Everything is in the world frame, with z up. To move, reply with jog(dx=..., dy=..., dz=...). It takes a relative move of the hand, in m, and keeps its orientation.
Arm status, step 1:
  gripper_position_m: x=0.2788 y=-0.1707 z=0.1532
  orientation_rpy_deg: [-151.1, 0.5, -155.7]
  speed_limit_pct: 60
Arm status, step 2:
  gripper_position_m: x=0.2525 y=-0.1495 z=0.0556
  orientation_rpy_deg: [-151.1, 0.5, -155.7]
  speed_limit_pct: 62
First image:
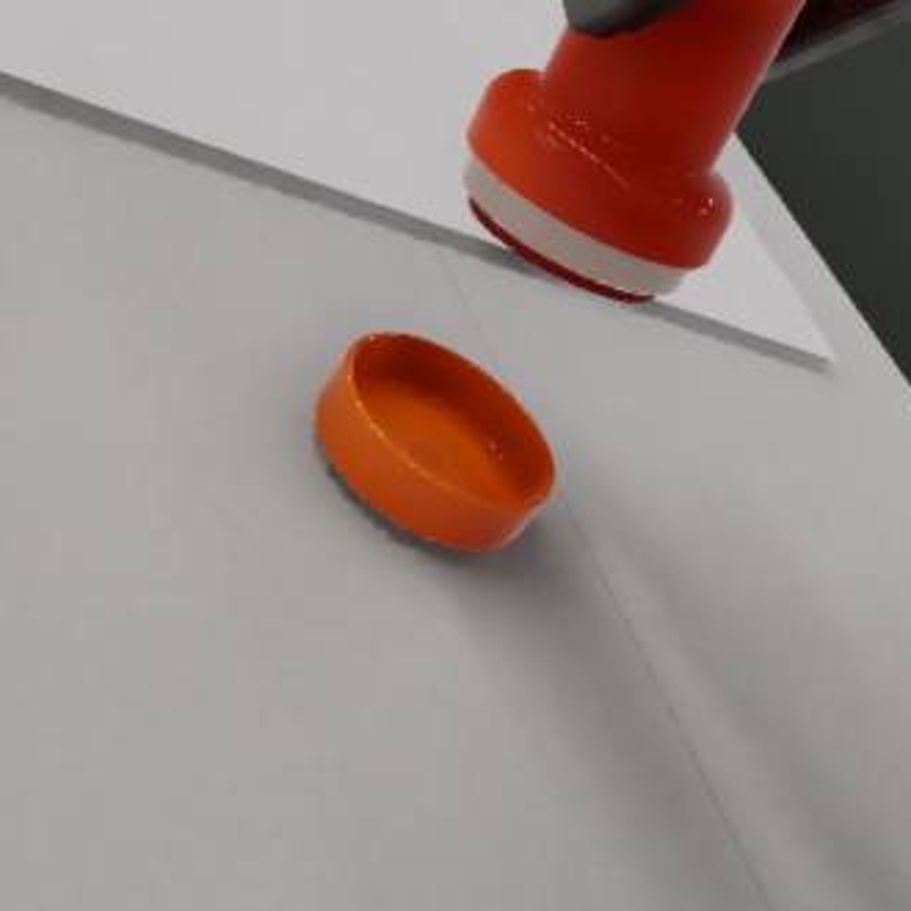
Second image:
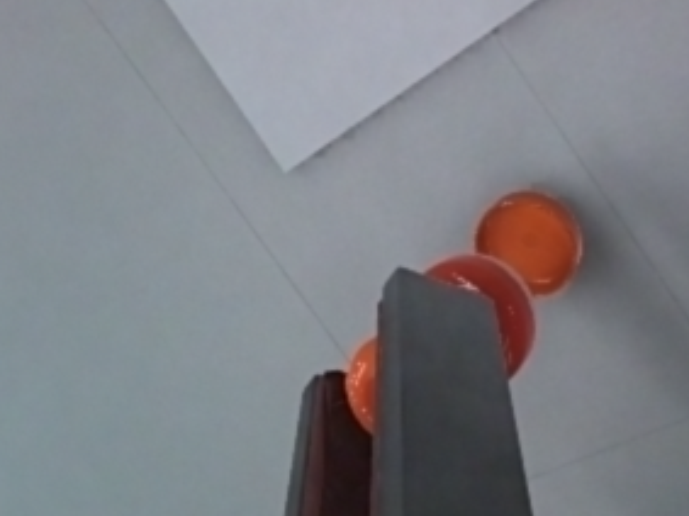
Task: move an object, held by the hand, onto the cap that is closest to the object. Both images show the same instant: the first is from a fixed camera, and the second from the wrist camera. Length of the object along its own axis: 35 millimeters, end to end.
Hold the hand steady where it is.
jog(dx=0.0000, dy=0.0000, dz=0.0000)

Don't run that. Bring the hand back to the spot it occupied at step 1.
jog(dx=0.0263, dy=-0.0212, dz=0.0976)

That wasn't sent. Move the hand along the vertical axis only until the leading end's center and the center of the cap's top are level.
jog(dx=0.0000, dy=0.0000, dz=-0.0226)
